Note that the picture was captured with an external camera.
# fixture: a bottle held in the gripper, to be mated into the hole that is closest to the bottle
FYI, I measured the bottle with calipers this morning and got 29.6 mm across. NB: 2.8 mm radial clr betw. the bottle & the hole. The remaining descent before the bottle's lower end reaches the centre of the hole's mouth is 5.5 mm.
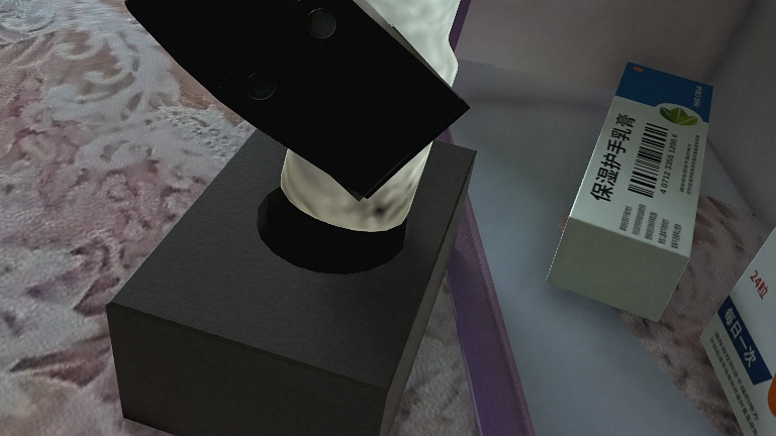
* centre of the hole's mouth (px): (333, 221)
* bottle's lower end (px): (341, 204)
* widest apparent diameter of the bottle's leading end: 129 px
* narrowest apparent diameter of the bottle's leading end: 49 px
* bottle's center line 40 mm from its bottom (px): (393, 33)
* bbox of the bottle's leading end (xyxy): [279, 176, 403, 235]
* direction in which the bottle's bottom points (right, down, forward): [-0.29, 0.88, 0.38]
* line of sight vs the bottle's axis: 68 degrees
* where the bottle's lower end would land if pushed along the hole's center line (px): (339, 223)
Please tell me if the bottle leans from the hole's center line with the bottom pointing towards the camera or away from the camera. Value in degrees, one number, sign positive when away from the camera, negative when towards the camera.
-16
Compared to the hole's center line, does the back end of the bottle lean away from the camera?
yes
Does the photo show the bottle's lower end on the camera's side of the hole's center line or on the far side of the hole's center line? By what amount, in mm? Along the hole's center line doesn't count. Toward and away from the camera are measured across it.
0 mm
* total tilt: 18 degrees
